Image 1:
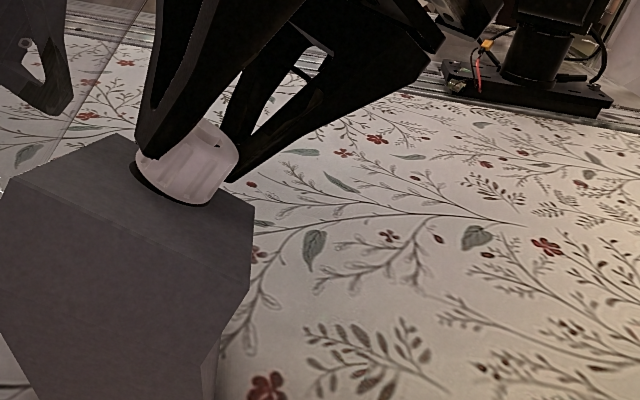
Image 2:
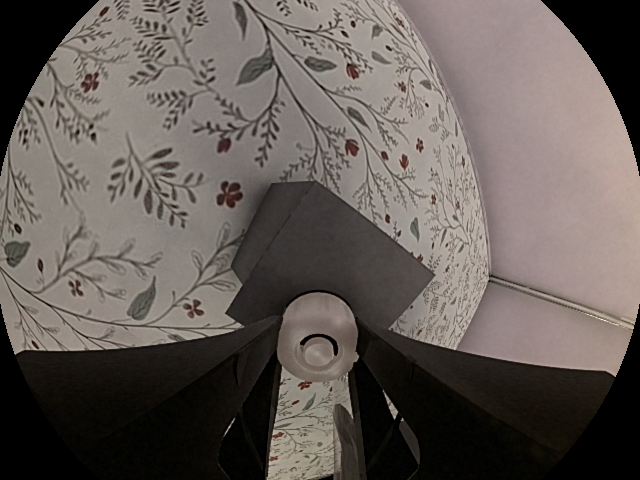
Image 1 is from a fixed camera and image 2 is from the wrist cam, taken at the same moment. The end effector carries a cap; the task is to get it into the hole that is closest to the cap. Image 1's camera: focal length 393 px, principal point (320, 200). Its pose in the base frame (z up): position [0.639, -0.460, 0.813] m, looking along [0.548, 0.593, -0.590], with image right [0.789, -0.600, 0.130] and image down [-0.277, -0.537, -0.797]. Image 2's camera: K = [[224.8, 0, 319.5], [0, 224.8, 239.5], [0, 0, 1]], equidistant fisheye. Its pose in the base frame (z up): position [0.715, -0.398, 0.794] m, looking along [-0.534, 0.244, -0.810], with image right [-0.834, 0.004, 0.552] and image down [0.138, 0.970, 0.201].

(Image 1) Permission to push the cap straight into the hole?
No. Tilt the cap's rear end 6° left and 9° away from the camera, pivoting on its leading end. Then push it straight in.
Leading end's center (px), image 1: (175, 175)
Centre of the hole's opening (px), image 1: (171, 183)
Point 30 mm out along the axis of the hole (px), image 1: (213, 108)
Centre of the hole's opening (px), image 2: (318, 321)
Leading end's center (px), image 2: (318, 326)
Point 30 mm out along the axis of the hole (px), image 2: (318, 377)
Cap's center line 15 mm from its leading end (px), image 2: (318, 345)
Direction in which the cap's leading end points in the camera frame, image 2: [-0.01, -0.06, 1.00]
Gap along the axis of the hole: 3.2 mm
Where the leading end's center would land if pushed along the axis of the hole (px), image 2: (318, 321)
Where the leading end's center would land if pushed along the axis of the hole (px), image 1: (171, 183)
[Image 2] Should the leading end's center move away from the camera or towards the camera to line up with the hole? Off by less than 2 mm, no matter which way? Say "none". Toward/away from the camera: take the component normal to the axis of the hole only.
none
